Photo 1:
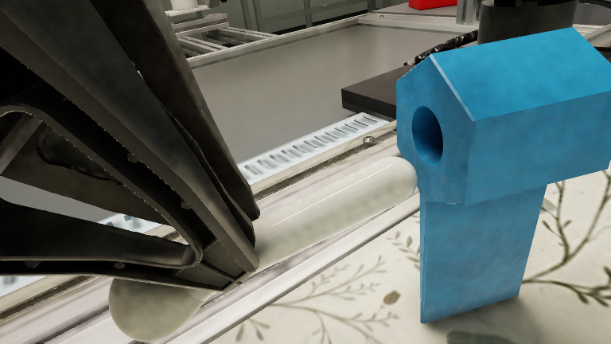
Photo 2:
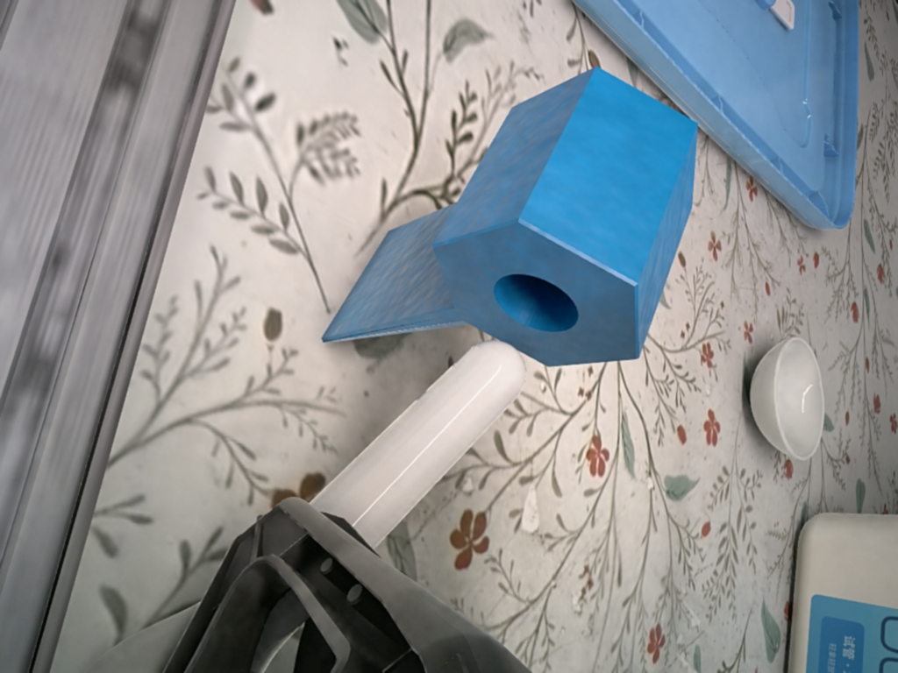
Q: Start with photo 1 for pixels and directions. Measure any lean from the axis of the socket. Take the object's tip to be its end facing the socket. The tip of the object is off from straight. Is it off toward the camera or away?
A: toward

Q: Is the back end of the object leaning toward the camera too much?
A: No

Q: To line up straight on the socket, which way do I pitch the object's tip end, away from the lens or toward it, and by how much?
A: Away from the lens, 18°

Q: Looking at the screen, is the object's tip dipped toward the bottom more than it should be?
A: No

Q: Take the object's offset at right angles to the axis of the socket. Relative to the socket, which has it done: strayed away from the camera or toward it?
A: toward

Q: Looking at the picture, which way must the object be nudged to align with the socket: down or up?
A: Up

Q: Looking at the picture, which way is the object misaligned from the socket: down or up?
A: Down
